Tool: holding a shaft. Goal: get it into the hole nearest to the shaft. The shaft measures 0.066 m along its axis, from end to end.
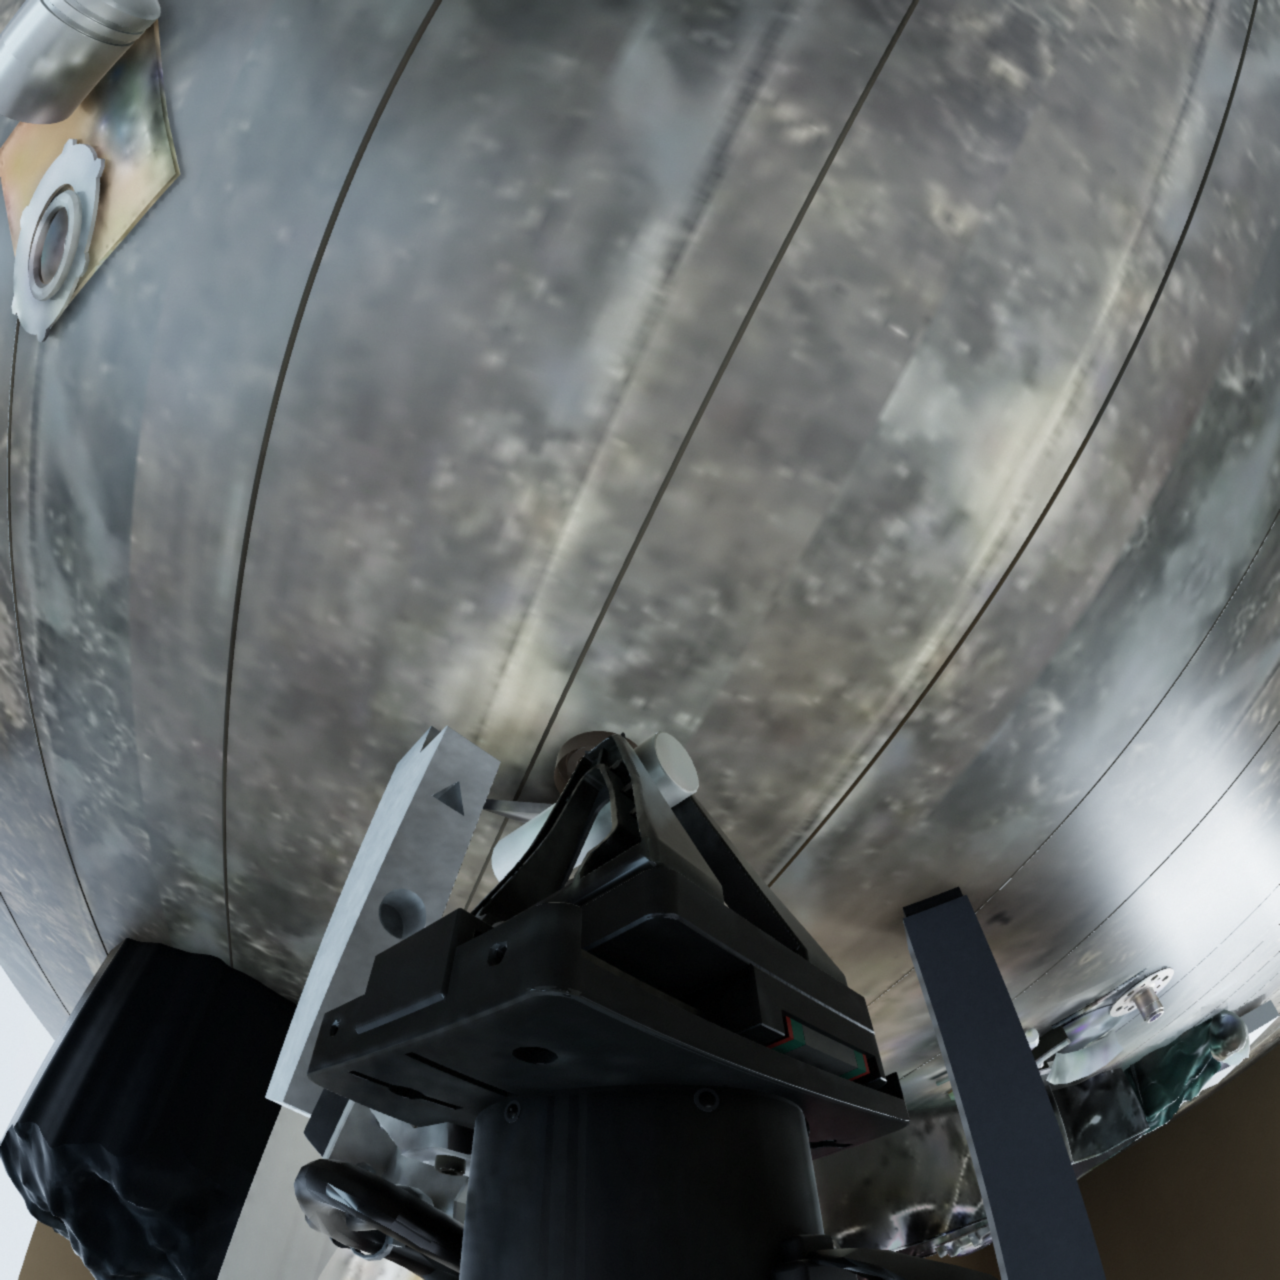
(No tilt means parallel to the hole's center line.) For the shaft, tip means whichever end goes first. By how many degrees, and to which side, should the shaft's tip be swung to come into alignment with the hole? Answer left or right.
9 degrees, right

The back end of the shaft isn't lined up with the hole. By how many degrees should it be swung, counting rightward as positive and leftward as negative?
-9°

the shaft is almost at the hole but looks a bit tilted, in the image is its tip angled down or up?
its tip is angled down.

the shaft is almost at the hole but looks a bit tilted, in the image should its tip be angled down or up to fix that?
its tip should be angled up.

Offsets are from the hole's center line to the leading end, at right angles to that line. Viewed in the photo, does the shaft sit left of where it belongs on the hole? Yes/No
No

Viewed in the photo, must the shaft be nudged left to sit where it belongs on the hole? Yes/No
Yes

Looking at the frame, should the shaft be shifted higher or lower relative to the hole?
Higher

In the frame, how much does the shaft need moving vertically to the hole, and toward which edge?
1 mm, toward the top edge

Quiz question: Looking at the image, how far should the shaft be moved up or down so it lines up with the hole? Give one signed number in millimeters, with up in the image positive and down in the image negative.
+1 mm
